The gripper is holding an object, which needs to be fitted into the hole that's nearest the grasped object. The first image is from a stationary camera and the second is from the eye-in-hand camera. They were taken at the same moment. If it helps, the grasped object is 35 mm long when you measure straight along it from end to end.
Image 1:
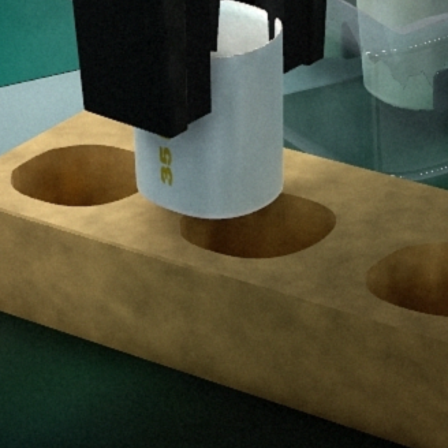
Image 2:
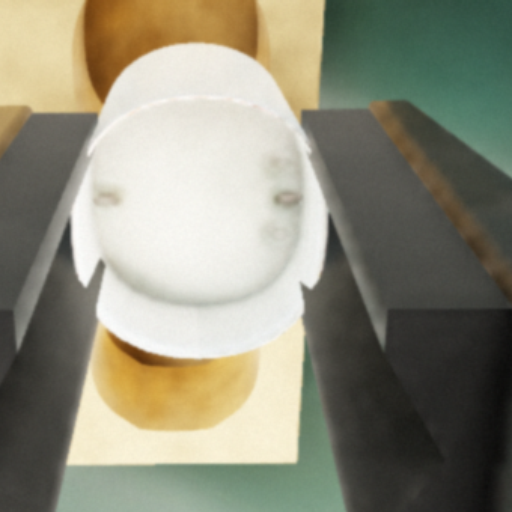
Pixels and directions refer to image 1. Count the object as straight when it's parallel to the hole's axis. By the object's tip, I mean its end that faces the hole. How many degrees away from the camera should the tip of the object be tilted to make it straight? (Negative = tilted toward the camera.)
-2°
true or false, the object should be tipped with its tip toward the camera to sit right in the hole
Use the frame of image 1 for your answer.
true
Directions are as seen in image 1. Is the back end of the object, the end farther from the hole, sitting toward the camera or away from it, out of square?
Toward the camera
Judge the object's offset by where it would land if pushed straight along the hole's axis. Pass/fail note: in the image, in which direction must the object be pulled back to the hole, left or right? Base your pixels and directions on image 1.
Right
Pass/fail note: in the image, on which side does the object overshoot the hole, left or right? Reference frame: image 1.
Left
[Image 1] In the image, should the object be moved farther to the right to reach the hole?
Yes
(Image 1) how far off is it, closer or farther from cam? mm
farther, 3.6 mm
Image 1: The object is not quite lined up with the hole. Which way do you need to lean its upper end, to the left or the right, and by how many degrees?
To the left, 3°
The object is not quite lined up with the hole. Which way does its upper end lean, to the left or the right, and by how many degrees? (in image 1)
To the right, 3°
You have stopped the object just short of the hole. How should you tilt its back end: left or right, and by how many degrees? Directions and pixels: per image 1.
Left, 3°
